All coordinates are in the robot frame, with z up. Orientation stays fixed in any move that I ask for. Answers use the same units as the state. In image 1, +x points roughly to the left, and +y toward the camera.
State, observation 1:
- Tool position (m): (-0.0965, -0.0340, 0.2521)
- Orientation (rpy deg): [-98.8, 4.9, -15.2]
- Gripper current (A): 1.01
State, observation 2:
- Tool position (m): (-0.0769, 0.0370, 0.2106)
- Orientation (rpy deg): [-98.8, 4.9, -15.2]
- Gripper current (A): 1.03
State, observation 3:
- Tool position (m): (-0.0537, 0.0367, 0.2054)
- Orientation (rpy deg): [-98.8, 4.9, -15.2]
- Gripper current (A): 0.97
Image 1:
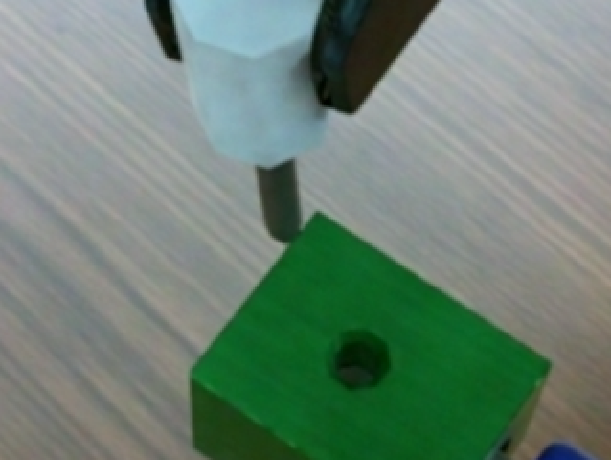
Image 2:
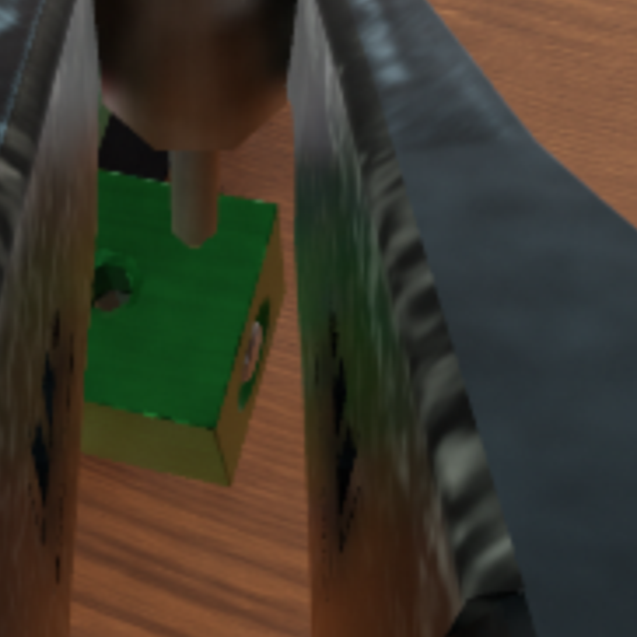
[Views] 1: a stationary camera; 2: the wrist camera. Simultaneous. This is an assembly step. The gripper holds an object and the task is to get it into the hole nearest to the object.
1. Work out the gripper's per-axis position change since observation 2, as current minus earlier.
(0.0232, -0.0003, -0.0052)
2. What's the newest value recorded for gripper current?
0.97 A
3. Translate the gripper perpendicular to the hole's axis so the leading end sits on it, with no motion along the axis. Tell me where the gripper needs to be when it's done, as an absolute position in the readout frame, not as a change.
(-0.0637, 0.0430, 0.2054)
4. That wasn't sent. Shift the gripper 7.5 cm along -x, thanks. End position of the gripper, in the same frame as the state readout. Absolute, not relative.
(-0.1287, 0.0367, 0.2054)
